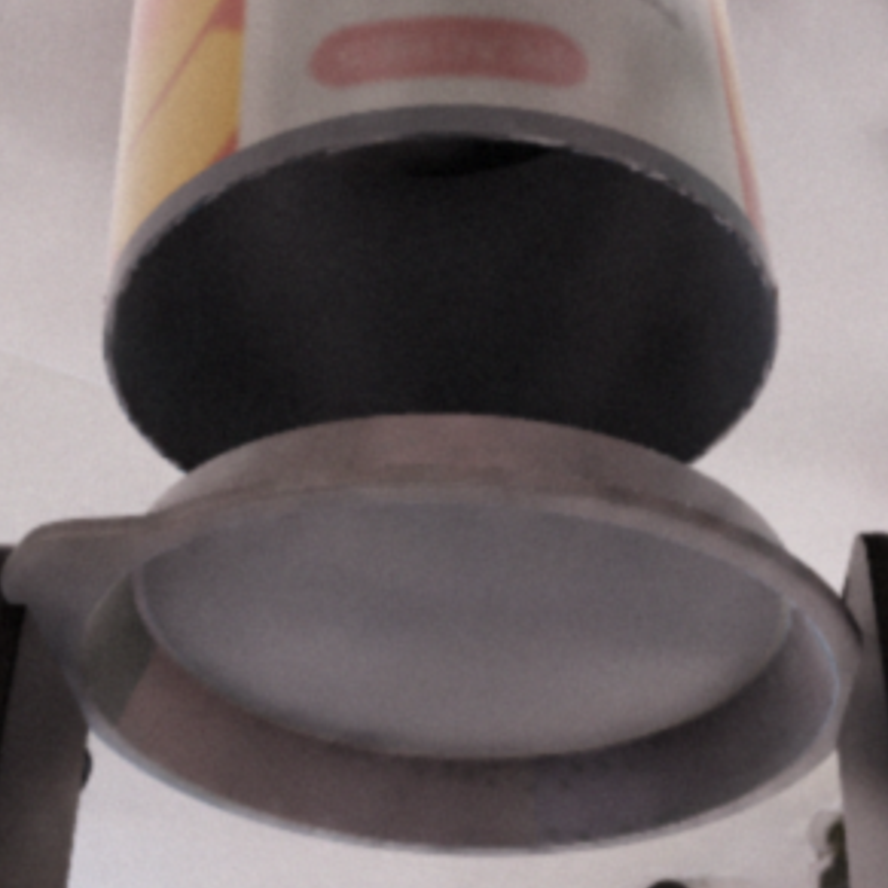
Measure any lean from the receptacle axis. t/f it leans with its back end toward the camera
true

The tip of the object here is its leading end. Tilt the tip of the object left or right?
Left
